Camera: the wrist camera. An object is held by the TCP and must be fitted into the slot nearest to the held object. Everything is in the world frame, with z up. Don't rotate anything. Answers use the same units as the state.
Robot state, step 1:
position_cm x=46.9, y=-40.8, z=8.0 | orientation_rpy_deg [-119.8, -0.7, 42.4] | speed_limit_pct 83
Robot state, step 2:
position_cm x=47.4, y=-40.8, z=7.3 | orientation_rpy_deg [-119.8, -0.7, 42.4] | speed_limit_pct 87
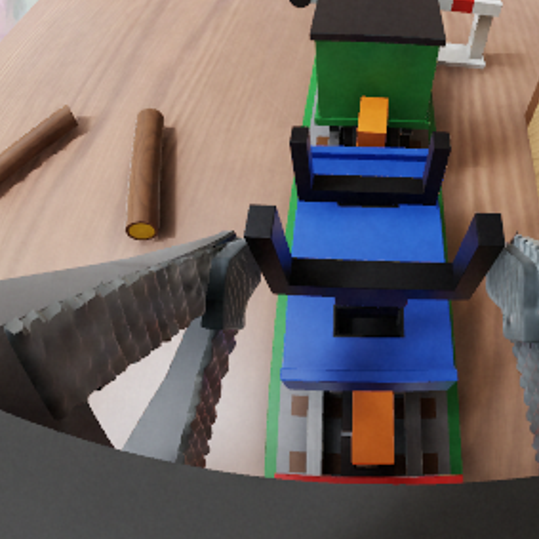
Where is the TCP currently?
x=47.4, y=-40.8, z=7.3

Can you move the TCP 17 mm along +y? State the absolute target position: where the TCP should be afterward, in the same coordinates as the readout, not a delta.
x=47.4, y=-39.1, z=7.3

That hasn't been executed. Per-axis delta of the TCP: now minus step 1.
x=0.5, y=0.0, z=-0.7

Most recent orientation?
[-119.8, -0.7, 42.4]
